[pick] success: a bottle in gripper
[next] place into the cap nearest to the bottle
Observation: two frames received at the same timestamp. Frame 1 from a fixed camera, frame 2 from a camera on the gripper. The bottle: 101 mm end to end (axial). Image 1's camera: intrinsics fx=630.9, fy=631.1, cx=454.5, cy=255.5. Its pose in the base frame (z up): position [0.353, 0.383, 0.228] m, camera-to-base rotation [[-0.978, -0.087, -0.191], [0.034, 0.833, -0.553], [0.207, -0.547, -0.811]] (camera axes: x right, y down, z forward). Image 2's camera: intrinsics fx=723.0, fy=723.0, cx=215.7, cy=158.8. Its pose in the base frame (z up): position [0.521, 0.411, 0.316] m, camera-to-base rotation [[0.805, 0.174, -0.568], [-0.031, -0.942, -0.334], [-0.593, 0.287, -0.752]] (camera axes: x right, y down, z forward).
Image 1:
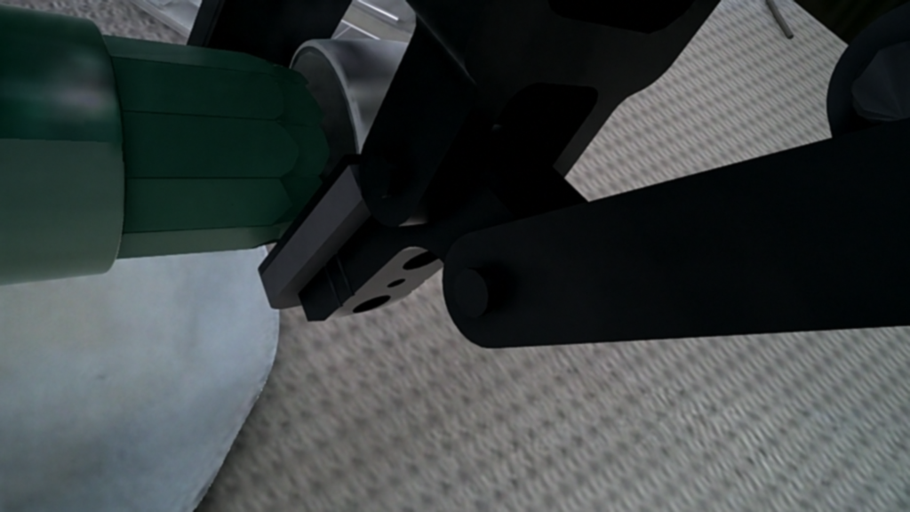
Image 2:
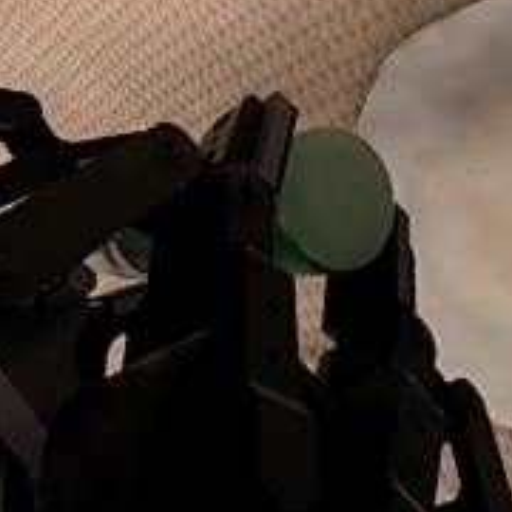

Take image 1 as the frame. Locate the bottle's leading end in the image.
(289,154)

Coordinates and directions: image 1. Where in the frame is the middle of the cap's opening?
(320,150)

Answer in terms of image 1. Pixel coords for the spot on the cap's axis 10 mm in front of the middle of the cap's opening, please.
(266,157)

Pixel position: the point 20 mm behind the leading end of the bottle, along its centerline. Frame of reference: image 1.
(173,151)

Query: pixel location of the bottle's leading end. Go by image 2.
(161,222)

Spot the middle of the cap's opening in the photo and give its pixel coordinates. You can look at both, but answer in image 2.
(152,224)

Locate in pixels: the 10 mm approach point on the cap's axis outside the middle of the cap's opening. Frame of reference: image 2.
(168,220)

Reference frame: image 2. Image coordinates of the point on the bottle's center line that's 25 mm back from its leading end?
(194,217)

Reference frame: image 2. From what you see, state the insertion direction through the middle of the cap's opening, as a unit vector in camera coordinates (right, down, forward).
[-0.64, 0.20, 0.74]

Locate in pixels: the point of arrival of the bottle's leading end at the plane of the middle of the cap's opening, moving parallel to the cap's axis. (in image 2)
(152,224)

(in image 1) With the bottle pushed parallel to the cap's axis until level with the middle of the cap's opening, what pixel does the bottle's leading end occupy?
(319,150)

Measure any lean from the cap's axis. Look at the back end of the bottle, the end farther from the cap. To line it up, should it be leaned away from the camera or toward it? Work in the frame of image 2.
Away

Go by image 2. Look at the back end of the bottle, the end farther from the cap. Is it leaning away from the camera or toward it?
Toward it

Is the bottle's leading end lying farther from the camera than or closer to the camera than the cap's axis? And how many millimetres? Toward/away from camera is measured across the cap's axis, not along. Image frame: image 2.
0.2 mm farther

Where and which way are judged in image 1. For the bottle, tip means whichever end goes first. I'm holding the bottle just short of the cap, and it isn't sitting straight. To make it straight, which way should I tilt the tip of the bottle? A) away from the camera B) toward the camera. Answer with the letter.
B

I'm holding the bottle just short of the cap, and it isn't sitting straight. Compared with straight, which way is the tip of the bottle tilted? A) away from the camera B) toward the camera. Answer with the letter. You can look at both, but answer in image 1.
A
